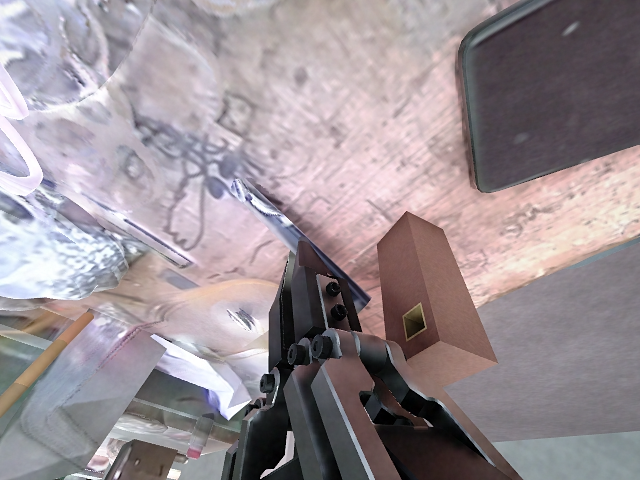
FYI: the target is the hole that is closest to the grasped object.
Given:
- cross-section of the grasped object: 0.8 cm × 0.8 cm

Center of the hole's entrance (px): (413, 321)
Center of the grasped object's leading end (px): (364, 306)
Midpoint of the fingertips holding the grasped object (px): (298, 241)
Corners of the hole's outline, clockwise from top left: (403, 316), (419, 304), (425, 327), (407, 339)
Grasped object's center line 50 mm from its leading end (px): (293, 237)
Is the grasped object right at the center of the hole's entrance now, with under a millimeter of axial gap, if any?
No
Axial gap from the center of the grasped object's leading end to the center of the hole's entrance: 16.2 mm
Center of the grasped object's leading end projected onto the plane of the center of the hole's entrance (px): (392, 317)
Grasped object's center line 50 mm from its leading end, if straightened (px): (268, 268)
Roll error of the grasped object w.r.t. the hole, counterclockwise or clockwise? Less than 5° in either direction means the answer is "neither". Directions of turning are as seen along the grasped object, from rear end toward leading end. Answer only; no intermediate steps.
Counterclockwise
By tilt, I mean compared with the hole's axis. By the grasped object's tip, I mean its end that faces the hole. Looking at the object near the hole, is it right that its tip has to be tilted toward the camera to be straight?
No
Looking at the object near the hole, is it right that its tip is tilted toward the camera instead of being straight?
Yes
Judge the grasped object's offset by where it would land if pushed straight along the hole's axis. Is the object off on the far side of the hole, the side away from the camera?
Yes
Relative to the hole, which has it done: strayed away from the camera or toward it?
away
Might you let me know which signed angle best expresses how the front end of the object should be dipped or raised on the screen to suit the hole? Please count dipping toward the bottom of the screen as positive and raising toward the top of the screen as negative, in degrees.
-23°
